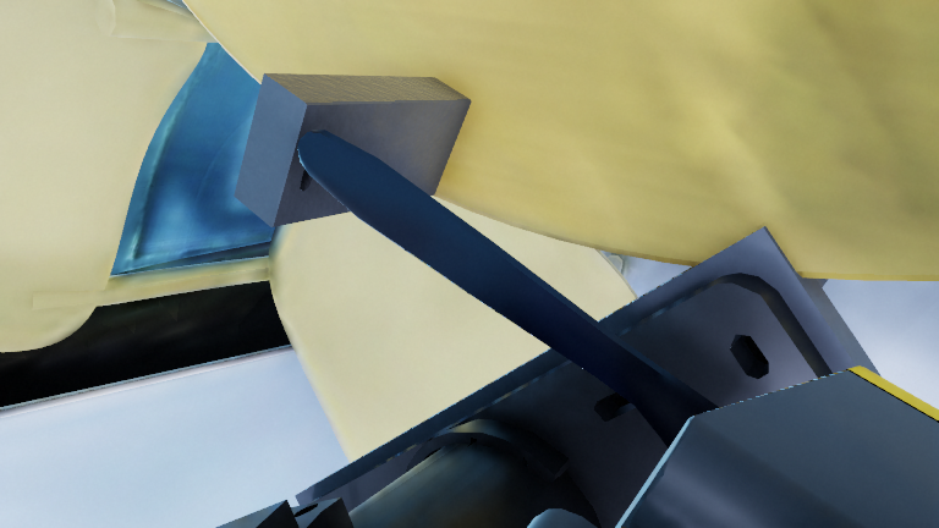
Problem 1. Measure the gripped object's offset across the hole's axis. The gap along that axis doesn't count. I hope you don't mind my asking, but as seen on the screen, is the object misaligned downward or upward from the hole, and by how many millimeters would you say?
Upward, 3 mm
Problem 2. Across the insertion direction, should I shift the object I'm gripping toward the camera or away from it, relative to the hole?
I should shift it away from the camera.
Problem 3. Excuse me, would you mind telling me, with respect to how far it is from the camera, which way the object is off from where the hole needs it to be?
Too near the camera
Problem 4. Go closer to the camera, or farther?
Farther.
